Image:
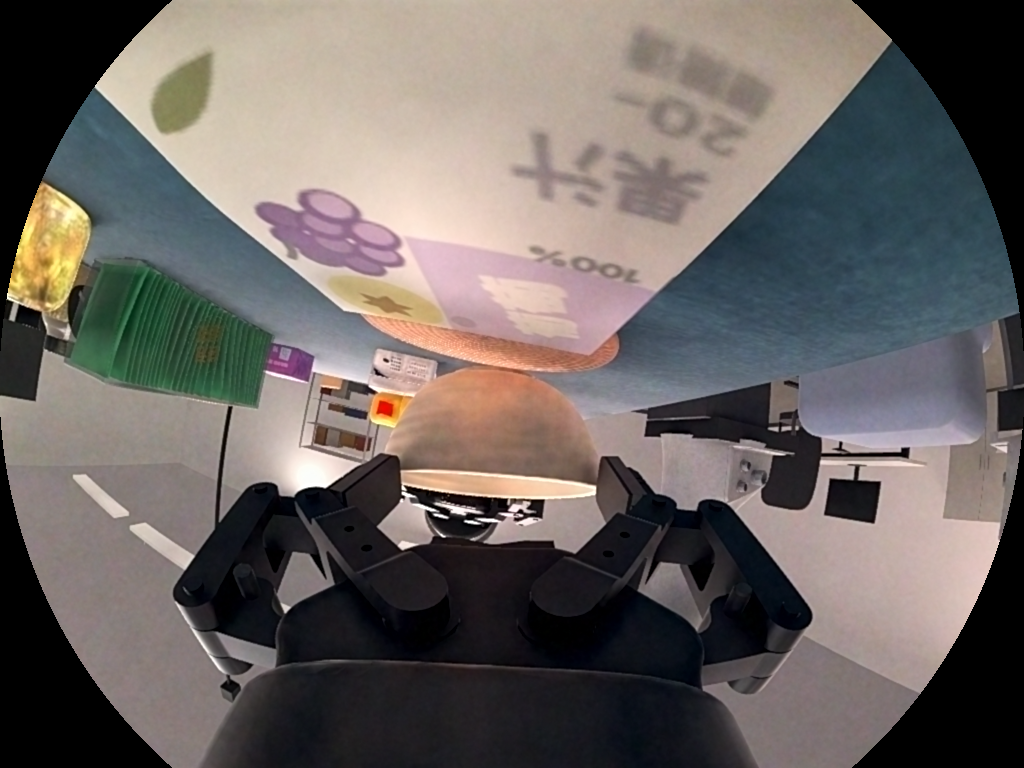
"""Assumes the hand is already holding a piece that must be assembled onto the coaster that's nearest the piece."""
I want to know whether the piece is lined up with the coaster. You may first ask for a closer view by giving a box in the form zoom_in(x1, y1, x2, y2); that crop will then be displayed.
zoom_in(130, 60, 760, 690)
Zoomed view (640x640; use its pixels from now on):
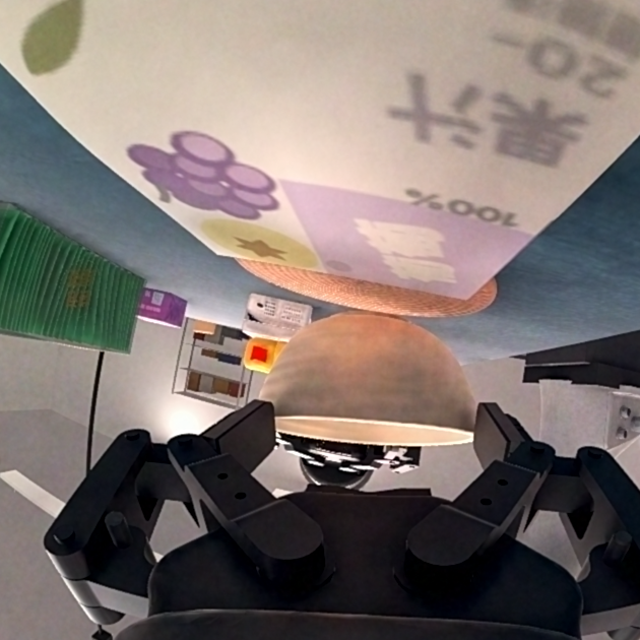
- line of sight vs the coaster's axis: 75°
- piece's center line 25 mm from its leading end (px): (367, 374)
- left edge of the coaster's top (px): (232, 260)

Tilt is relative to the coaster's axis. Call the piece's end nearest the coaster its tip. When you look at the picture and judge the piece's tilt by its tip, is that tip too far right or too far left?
The tip is too far left.

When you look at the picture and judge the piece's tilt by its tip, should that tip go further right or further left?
The tip should go further right.
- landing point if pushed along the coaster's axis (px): (379, 286)
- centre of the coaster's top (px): (357, 283)
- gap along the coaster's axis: 25.8 mm

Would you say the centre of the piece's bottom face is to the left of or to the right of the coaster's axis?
right
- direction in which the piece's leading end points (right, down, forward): [0.07, -0.92, 0.39]

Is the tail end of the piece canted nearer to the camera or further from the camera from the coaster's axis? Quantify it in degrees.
nearer, 15°
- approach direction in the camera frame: [0.18, -0.97, 0.15]
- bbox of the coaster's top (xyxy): [225, 222, 493, 317]

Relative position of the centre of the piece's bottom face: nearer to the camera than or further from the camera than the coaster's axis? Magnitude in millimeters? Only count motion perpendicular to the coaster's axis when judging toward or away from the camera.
Can't tell exactly from this view: probably between 7.0 mm nearer and 3.0 mm further. A closer look or another angle would help.
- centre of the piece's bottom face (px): (370, 330)
